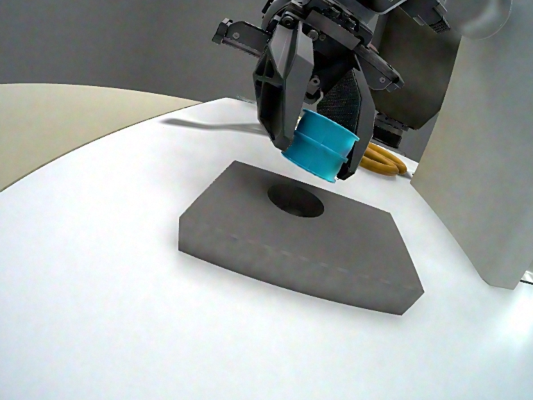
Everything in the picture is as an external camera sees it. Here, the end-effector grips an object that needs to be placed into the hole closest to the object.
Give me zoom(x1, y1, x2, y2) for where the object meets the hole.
zoom(230, 110, 400, 280)
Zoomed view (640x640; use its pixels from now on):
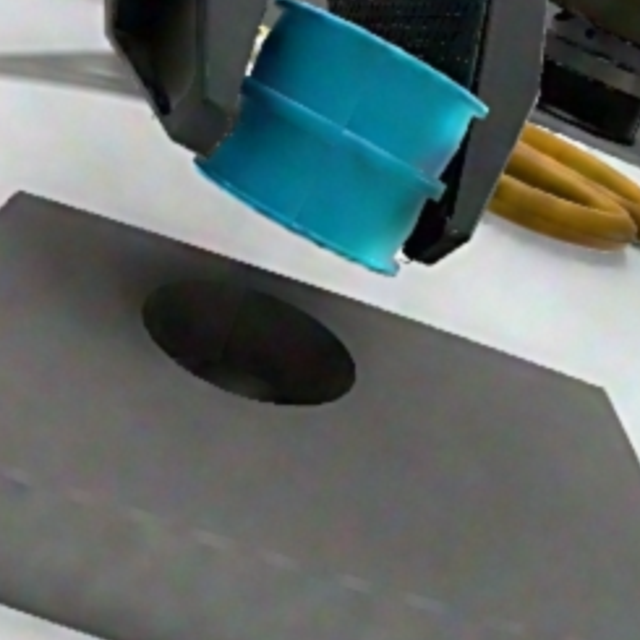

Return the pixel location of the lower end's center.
[295, 216]

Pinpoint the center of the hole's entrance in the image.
[250, 337]

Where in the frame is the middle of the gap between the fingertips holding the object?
[344, 205]

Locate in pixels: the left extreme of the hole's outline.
[145, 297]

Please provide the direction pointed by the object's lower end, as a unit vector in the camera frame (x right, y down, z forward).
[-0.44, 0.84, 0.33]

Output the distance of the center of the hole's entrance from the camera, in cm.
8.2 cm

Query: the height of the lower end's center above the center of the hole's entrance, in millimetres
12.8

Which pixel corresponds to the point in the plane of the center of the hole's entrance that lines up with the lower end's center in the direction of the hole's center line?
[250, 337]

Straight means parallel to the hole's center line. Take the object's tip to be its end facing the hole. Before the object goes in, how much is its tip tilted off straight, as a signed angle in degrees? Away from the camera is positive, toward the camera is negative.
-12°

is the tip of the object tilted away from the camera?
no

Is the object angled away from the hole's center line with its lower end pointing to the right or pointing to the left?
Left

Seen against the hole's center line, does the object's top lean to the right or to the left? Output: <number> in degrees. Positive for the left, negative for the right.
-9
